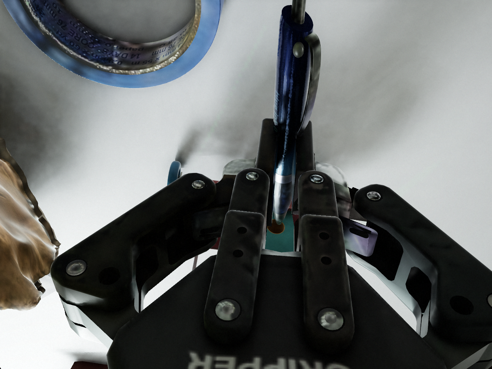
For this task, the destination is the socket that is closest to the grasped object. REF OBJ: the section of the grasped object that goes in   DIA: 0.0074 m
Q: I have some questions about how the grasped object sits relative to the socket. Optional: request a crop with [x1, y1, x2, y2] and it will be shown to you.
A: [230, 170, 330, 270]
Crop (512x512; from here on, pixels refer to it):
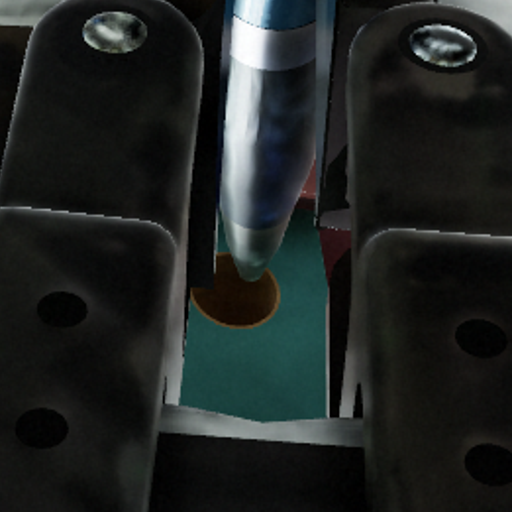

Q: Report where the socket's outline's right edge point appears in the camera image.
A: (275, 303)

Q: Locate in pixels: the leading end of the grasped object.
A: (250, 271)

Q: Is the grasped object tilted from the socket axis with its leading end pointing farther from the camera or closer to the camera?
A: Farther

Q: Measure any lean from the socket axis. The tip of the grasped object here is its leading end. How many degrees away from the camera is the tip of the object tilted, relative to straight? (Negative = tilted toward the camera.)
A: 9°

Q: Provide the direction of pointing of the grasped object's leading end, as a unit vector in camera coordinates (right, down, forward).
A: [0.01, 0.56, 0.83]

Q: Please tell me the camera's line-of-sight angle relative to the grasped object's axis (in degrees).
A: 30°

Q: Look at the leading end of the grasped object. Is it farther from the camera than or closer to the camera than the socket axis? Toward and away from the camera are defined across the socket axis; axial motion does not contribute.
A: Closer

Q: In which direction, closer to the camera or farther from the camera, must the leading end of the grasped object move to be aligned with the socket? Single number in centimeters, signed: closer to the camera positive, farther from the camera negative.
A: -0.52

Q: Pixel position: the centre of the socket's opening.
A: (234, 289)

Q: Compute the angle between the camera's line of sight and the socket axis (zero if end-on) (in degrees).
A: 38°

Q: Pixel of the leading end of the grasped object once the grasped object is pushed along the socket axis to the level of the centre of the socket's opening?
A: (231, 330)

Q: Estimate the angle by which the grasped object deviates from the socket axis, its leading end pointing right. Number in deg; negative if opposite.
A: +6

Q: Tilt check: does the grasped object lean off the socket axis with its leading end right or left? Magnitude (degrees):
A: Right, 6°
